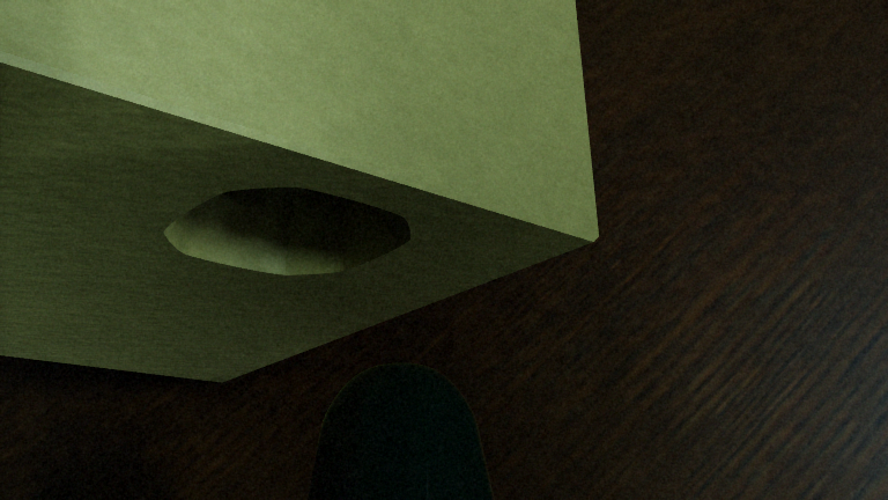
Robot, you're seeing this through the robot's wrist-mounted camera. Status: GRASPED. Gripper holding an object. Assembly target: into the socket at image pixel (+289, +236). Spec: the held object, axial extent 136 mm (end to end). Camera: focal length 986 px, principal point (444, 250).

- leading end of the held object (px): (398, 366)
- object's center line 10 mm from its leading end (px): (400, 466)
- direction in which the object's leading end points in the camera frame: [-0.03, -0.94, 0.33]
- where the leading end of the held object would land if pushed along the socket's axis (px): (396, 273)
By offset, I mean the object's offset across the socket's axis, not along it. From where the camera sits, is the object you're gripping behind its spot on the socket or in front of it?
Behind
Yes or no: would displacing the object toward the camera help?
Yes
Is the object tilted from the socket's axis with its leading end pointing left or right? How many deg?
right, 0.4°
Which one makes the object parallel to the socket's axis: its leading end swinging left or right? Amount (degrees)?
left, 0.4°
